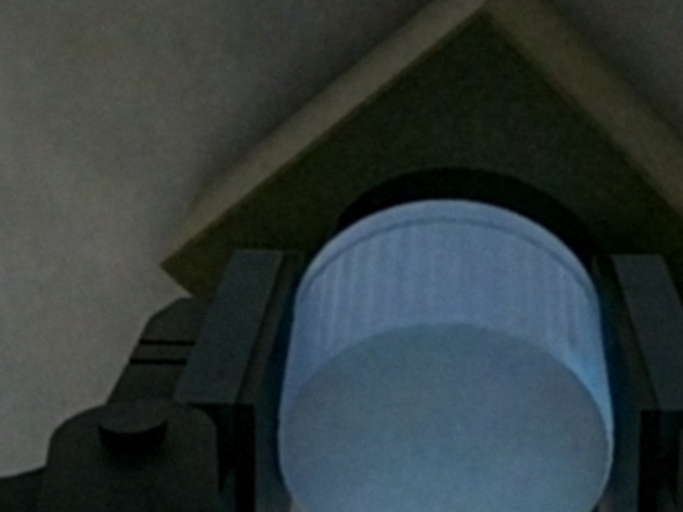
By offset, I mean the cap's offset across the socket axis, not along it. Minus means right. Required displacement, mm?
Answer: -1.2 mm

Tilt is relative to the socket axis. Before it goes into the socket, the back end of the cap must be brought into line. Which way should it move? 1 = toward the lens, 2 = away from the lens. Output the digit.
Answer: 2

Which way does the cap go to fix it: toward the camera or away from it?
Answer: Away from the camera, 5.1 mm.

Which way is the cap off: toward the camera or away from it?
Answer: Toward the camera, 5.1 mm.

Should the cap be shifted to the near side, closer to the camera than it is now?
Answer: No

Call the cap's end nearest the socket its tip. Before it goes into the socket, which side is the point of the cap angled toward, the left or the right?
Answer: It's angled toward the left.

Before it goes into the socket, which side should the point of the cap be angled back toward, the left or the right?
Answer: It should be angled back toward the right.
